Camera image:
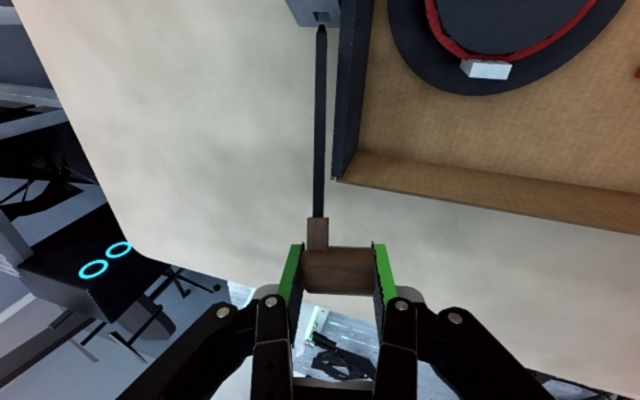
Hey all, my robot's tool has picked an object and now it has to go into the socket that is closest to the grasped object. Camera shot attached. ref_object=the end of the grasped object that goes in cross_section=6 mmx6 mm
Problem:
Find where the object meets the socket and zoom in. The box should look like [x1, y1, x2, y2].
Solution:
[270, 0, 390, 120]
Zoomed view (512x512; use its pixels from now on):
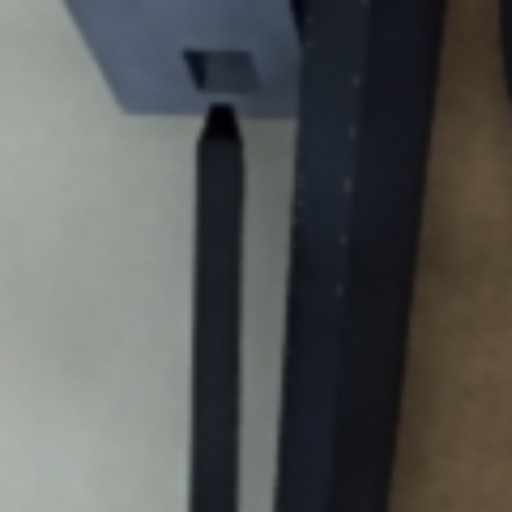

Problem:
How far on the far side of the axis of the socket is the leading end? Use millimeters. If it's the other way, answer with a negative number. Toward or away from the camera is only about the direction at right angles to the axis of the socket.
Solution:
-3

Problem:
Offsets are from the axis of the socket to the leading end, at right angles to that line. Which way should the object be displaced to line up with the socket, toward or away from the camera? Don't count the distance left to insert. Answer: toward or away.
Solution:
away

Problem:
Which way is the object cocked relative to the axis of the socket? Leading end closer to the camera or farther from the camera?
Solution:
farther

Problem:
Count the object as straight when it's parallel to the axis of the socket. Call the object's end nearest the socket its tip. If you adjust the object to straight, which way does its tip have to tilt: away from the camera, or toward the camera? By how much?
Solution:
Toward the camera, 6 degrees

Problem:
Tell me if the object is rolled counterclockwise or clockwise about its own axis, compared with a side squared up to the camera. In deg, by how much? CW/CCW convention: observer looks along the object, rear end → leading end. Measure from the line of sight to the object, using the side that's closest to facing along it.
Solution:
Can't tell exactly from this view: probably between 15° clockwise and 22° counterclockwise. A closer look or another angle would help.

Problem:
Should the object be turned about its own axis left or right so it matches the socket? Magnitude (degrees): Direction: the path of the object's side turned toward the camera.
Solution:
Can't tell exactly from this view: probably between 29° left and 8° right. I'd look again from closer, or from another side.

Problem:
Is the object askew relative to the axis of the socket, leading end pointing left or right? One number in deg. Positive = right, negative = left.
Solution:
-8

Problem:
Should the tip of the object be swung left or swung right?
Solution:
It should be swung right.
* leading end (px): [222, 109]
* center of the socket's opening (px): [223, 72]
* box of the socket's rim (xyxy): [180, 49, 264, 95]
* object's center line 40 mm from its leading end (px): [216, 416]
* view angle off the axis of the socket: 61°
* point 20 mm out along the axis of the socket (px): [196, 228]
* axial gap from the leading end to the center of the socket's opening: 6 mm
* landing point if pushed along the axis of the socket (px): [230, 61]
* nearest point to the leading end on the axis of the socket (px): [215, 119]
